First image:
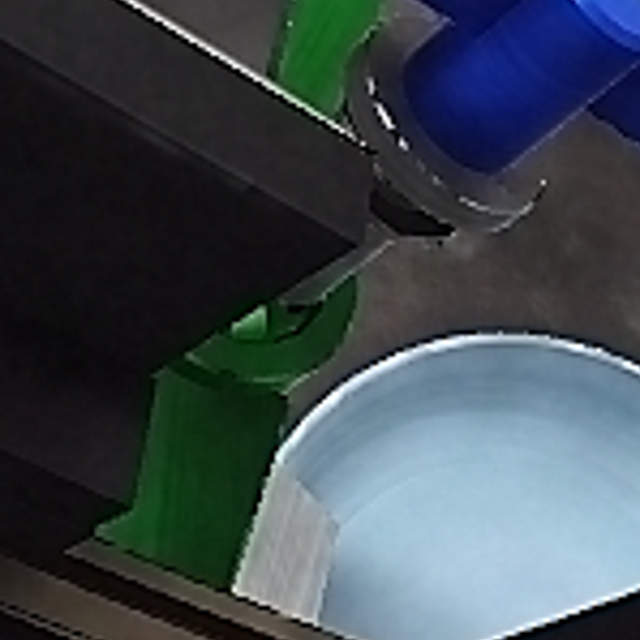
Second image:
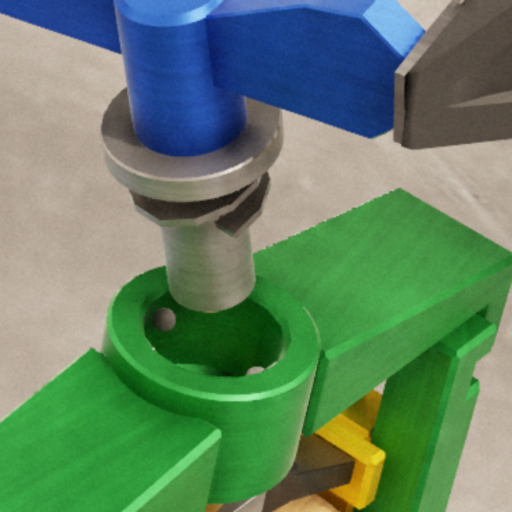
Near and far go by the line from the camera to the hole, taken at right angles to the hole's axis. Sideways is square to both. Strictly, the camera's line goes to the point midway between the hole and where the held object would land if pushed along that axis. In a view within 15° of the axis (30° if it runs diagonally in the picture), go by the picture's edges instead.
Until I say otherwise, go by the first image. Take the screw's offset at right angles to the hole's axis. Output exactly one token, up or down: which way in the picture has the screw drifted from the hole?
down

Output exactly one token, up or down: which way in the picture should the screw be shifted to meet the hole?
up

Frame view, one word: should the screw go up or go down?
up

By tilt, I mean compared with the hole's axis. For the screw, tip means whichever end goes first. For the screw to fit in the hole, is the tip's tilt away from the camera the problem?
No

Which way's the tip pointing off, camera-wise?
Toward the camera.
